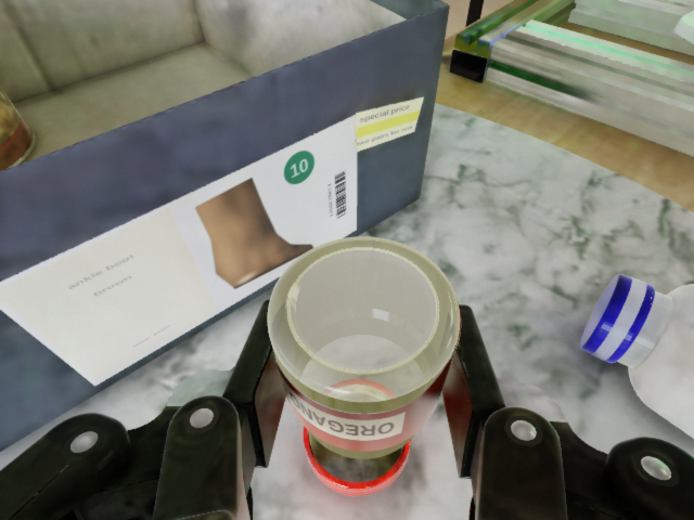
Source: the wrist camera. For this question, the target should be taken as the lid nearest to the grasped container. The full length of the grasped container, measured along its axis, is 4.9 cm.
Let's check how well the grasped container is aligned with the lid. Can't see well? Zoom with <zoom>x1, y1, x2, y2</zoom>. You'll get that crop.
<zoom>200, 150, 570, 520</zoom>
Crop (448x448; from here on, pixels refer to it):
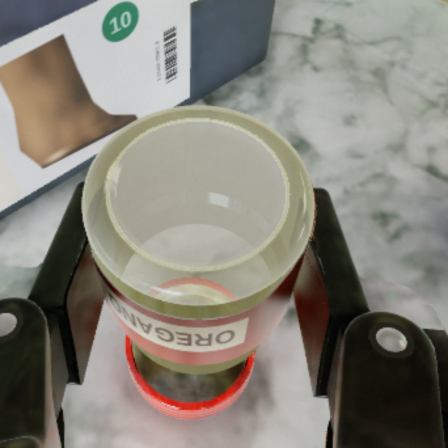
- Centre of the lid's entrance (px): [190, 337]
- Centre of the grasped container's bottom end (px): [196, 292]
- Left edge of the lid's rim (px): [129, 337]
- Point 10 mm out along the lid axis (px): [190, 327]
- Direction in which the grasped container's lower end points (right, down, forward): [0.03, 0.64, 0.76]
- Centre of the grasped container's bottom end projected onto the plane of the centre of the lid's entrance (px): [196, 352]
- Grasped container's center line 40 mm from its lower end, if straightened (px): [197, 210]
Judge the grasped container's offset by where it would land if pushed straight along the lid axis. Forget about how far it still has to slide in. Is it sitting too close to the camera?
Yes
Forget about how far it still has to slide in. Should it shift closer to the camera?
No
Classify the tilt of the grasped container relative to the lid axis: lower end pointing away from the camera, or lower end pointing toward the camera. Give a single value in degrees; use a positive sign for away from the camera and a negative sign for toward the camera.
0
